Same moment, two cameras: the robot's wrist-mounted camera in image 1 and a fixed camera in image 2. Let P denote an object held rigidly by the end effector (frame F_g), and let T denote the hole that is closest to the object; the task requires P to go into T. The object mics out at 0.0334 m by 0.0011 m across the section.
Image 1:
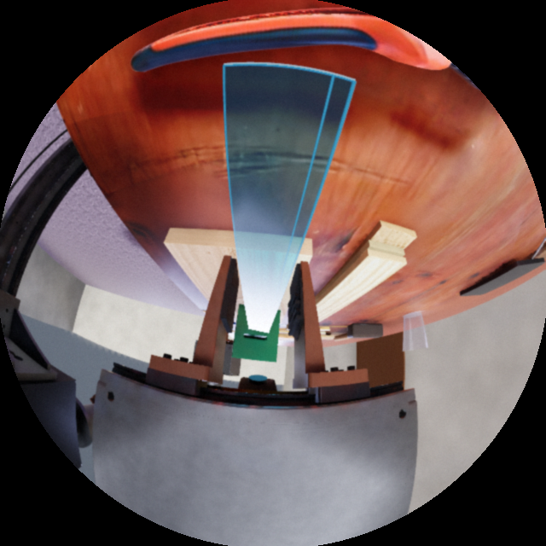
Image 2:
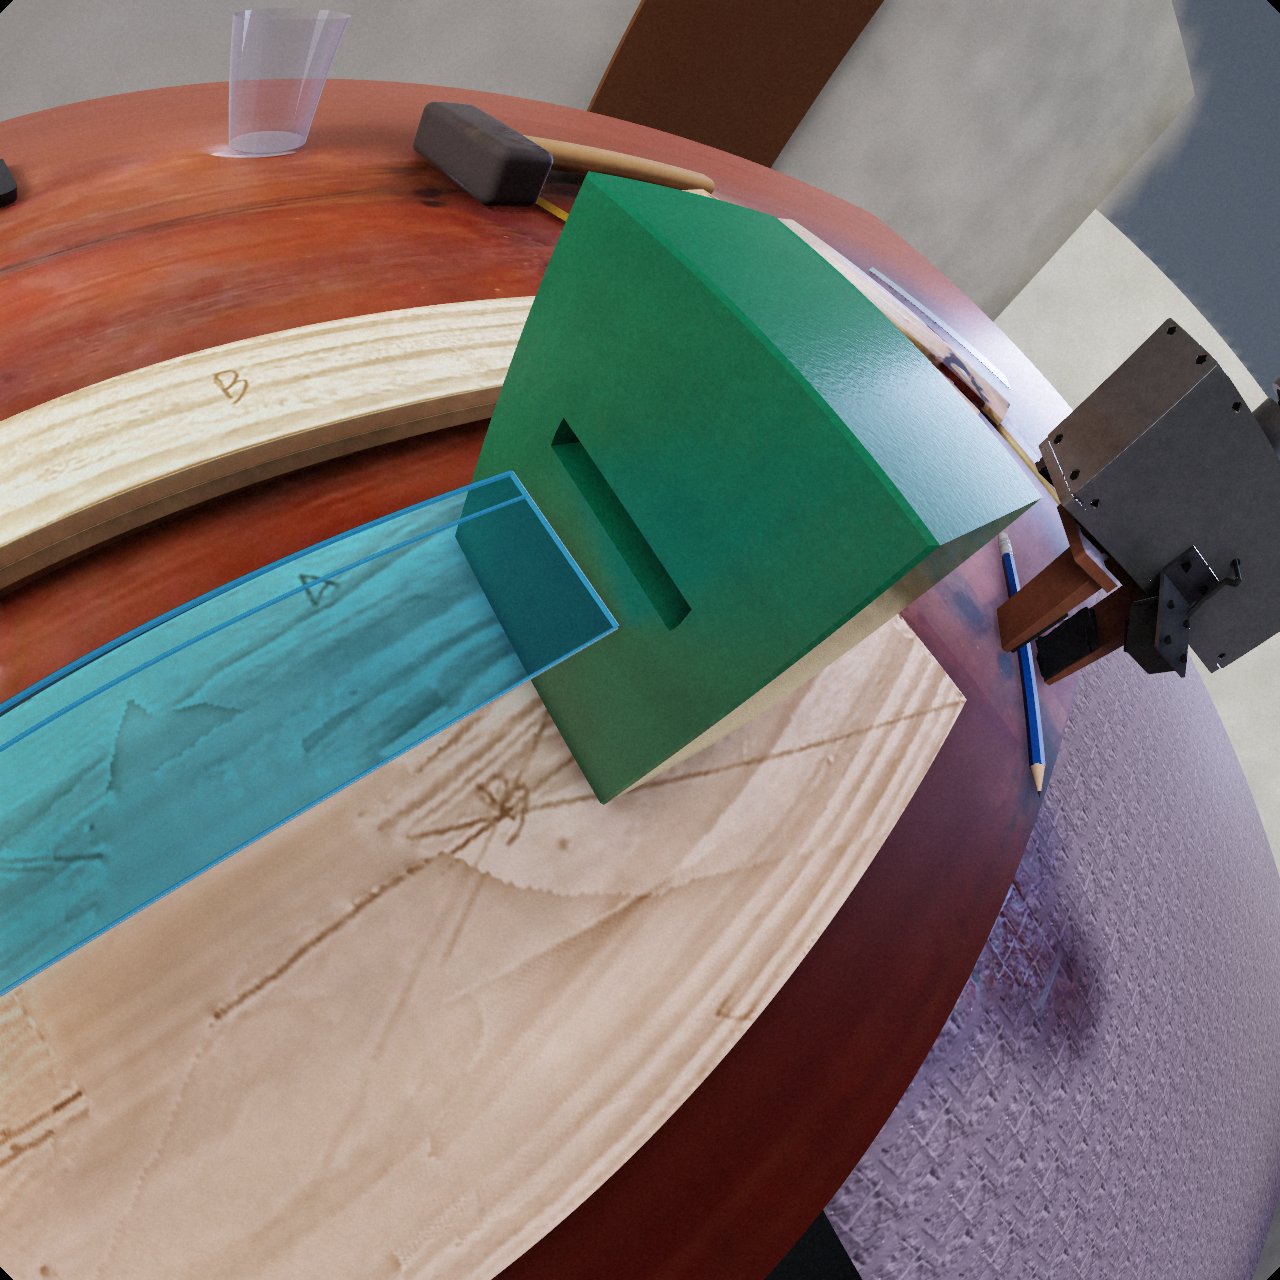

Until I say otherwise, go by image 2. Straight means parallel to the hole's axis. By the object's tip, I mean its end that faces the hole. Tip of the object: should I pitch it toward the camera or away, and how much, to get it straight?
Toward, 3°
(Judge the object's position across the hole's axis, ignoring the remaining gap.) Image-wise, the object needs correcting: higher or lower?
Higher
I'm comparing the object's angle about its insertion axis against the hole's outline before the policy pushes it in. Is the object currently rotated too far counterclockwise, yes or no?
No.
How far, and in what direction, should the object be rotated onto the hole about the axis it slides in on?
6 degrees counterclockwise
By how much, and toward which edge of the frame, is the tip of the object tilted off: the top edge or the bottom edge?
8° toward the top edge
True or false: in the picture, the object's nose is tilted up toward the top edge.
True
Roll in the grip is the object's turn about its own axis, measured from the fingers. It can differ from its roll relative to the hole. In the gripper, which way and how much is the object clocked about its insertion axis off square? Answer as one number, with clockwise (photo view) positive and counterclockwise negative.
8°
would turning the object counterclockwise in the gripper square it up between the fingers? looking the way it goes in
yes
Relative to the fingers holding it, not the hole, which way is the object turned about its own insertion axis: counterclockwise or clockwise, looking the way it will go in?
Clockwise
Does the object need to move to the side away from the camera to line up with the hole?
No
